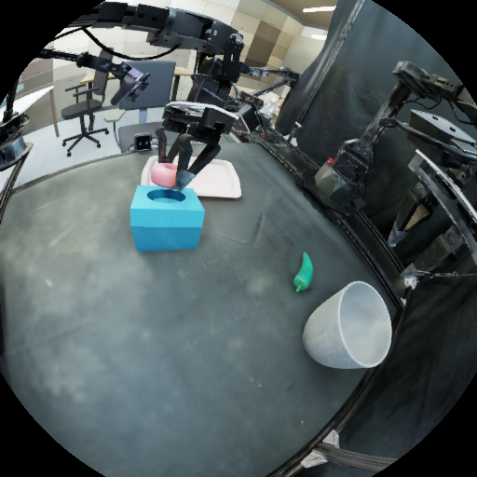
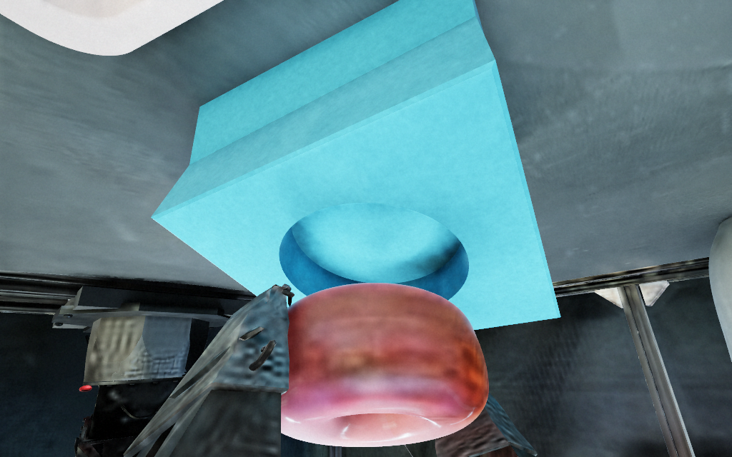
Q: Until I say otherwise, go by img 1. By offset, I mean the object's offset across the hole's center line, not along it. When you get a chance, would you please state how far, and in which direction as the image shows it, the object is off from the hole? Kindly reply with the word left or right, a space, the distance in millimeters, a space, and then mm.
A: right 0.8 mm

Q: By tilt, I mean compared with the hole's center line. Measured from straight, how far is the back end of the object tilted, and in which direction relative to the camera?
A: 2.9°, toward the camera

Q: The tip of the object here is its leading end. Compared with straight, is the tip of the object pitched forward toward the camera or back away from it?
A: The tip is pitched back away from the camera.

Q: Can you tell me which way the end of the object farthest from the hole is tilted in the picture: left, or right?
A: Right

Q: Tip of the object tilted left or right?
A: Left

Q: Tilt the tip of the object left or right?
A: Right
